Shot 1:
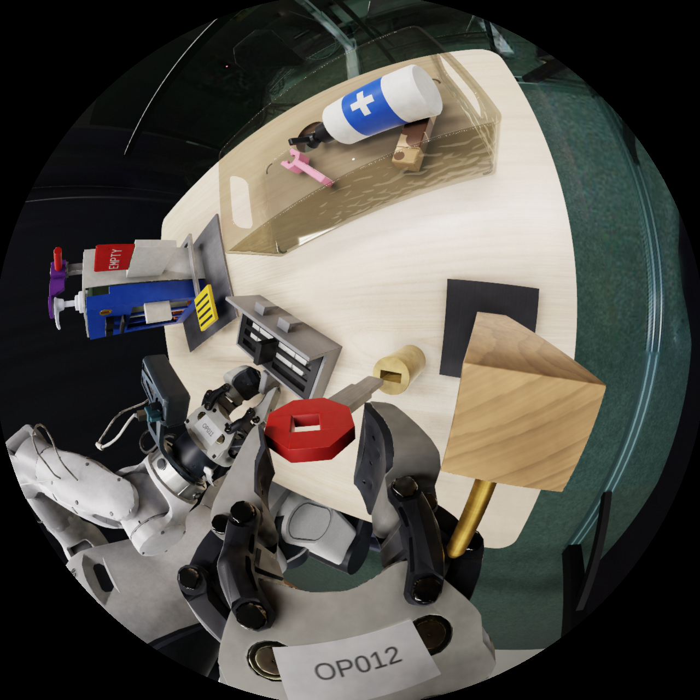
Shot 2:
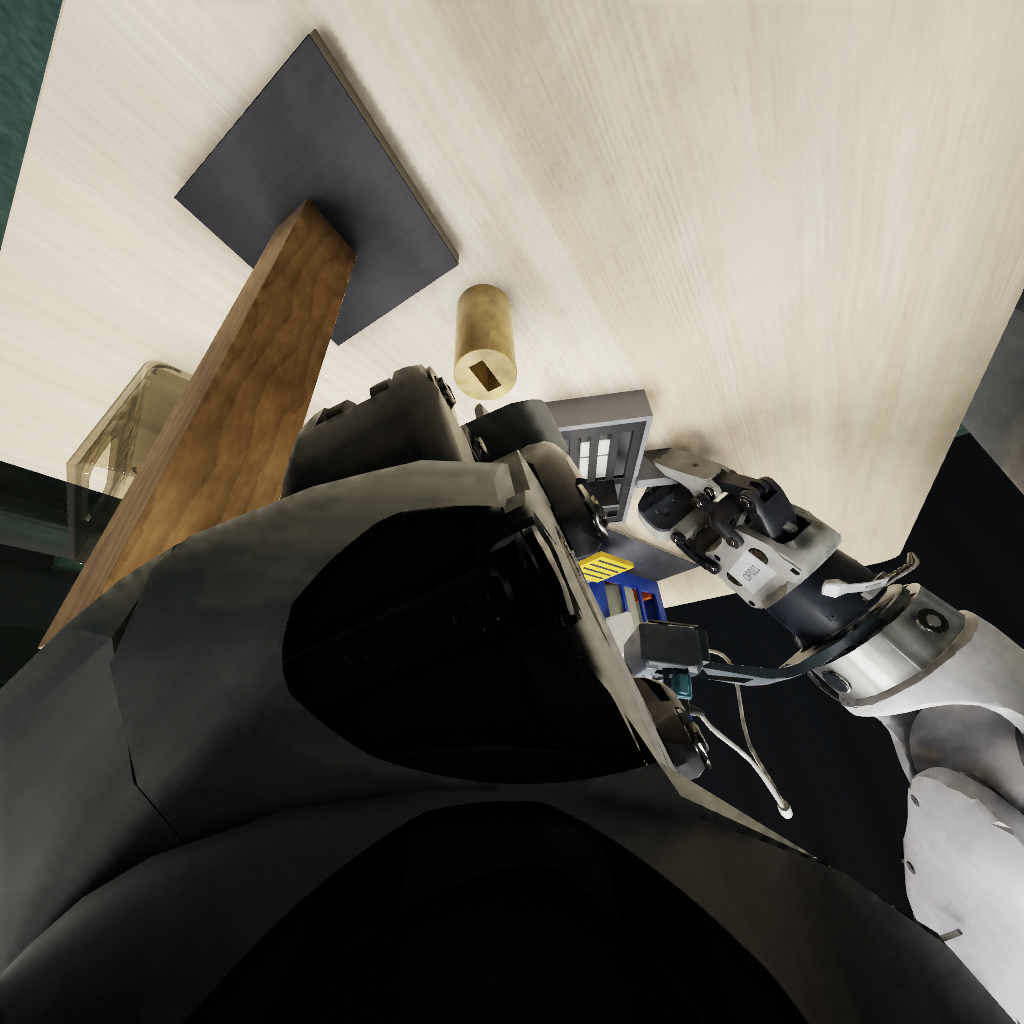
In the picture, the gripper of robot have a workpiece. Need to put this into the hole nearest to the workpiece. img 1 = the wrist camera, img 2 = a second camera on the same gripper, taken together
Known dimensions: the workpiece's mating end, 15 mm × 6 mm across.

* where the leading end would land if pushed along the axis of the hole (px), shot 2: (483, 383)
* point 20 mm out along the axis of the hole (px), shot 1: (379, 385)
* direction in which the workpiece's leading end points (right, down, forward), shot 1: [0.59, -0.28, 0.76]
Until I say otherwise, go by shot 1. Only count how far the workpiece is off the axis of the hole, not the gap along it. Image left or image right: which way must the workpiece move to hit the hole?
Image right
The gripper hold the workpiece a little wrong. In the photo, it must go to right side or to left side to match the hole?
Right side
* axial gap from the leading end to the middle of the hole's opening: 17.0 mm
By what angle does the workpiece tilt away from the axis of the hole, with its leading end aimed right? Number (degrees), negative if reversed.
7
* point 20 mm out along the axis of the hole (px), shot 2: (486, 407)
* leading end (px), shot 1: (377, 378)
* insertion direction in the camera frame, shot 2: [-0.05, -0.86, 0.51]
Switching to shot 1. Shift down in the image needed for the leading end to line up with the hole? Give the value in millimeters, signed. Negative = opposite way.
3.1
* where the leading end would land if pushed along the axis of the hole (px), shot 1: (387, 371)
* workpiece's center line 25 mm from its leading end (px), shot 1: (356, 394)
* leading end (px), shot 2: (483, 409)
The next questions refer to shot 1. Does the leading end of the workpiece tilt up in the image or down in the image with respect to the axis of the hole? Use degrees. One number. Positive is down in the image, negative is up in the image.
-6
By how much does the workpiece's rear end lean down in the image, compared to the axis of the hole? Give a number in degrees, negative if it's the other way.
6
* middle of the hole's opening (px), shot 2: (485, 376)
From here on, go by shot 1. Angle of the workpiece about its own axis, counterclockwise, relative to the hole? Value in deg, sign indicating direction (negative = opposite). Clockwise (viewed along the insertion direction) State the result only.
0
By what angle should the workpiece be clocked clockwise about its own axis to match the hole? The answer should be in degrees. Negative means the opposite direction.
0
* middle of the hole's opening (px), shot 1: (390, 376)
